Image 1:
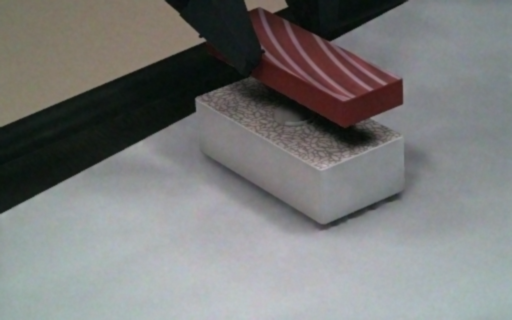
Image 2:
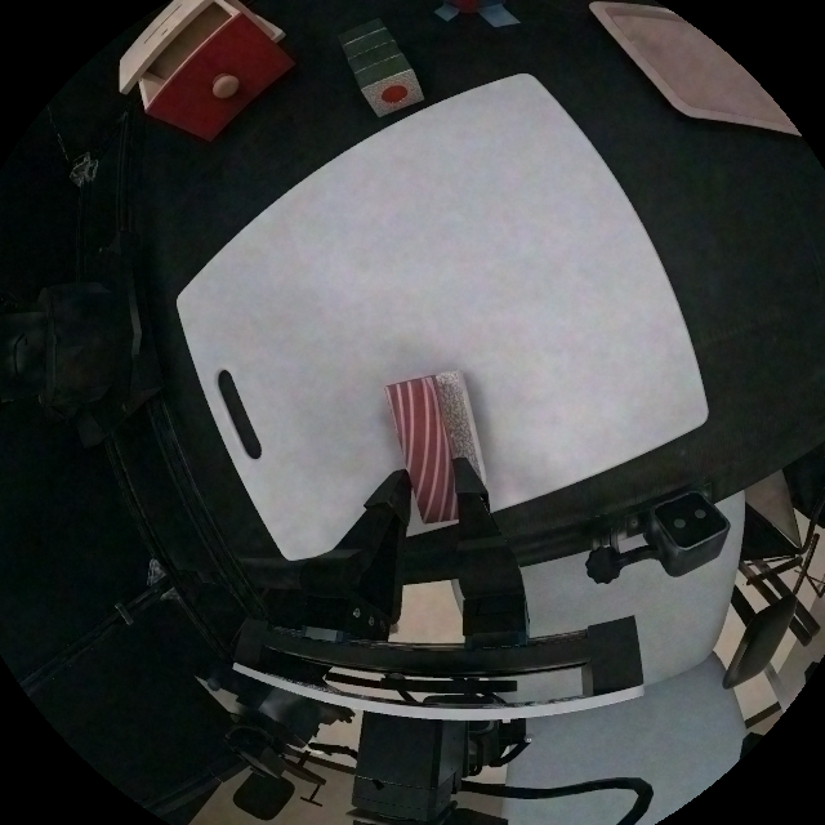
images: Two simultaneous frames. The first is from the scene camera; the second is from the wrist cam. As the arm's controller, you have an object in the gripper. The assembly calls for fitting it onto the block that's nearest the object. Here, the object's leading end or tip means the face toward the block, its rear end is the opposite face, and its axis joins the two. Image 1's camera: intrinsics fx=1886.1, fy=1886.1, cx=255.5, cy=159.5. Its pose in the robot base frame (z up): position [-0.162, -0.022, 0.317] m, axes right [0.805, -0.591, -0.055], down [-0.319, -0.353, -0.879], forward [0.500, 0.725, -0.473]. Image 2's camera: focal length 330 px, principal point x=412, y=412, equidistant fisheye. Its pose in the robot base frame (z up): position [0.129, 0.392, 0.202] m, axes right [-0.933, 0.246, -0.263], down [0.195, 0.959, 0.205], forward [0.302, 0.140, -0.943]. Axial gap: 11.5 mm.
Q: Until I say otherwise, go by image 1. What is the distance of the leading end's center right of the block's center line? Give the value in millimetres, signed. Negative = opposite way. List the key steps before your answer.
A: Leading end at x=301, y=77, block at x=295, y=112
Gap along the axis ≈ 11.5 mm
Pushed straight on, it lands at x=303, y=108
Its miss has a component of 7.8 px right
Scale that way ≈ 2.96 px/mm
Offset = 7.8 / 2.96 = 2.6 mm
Final answer: 2.6

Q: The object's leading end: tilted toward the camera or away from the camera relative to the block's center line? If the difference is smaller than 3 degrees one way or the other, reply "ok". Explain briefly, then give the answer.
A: If it were straight, the object would be seen about 64° from end-on
It's seen about 63° from end-on
Its rear end leans 64 - 63 = 1° toward the camera, so its leading end points away from the camera
Final answer: ok

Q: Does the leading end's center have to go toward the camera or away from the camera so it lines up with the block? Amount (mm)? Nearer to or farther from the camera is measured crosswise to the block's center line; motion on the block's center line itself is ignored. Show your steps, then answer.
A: Image 1: leading end at x=301, y=77, block at x=295, y=112
Image 2: leading end at x=430, y=449, block at x=441, y=441
Let g be the gap along the axis, d the offset away from image 1's camera, and s the offset to the right in image 1
s ≈ 2.6 mm
In image 1 it looks 11.4 mm out along the axis: 0.89 g + 0.45 d = 11.4
In image 2 it looks 6.7 mm out along the axis: 0.34 g + 0.93 d + 0.13 s = 6.7
Solving: g = 11.5 mm, d = 2.6 mm
Final answer: Toward, 2.6 mm
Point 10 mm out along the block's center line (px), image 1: x=294, y=85
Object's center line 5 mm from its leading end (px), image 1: x=300, y=64
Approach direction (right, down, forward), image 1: [0.05, 0.88, 0.47]
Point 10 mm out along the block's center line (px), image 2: x=437, y=446
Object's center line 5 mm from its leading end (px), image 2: x=429, y=452
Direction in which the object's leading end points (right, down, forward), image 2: [0.25, -0.19, 0.95]
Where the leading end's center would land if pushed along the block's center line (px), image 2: x=435, y=443
